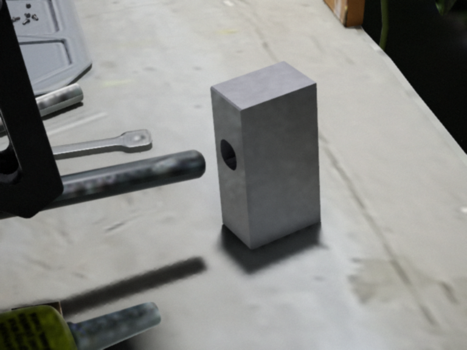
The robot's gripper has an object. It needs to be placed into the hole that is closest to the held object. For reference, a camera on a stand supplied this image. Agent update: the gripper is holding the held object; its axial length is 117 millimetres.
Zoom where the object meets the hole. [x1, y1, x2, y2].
[100, 70, 260, 230]
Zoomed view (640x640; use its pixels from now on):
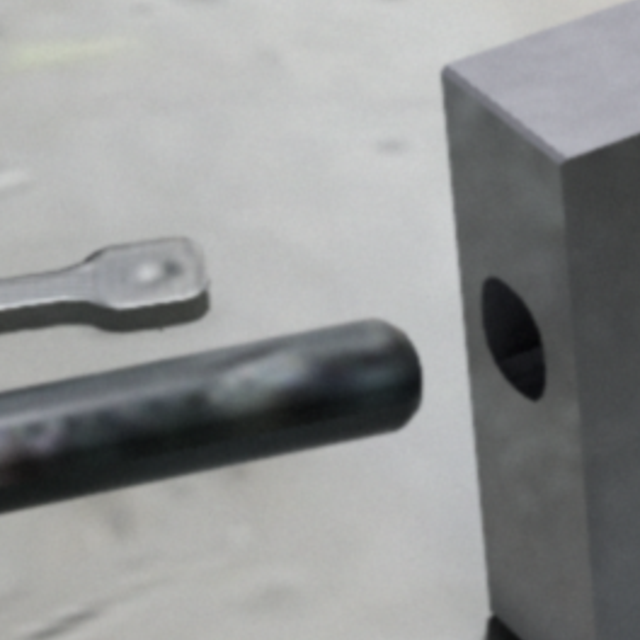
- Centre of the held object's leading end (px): [410, 369]
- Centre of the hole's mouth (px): [513, 338]
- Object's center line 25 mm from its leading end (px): [112, 429]
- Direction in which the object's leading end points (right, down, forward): [0.92, -0.19, 0.34]
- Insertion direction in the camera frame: [0.86, -0.33, 0.40]
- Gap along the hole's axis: 9.5 mm
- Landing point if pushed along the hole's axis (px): [512, 330]

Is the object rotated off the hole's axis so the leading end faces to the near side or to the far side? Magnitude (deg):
Near side, 4 deg

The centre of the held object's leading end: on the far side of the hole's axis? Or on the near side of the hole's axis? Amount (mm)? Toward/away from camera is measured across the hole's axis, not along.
Near side, 0.5 mm

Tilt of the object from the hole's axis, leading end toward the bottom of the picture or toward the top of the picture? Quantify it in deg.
Down, 9 deg

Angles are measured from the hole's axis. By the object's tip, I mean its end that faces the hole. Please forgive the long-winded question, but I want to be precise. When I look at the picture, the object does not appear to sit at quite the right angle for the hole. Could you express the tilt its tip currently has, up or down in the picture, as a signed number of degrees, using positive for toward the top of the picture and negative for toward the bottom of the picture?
-9°
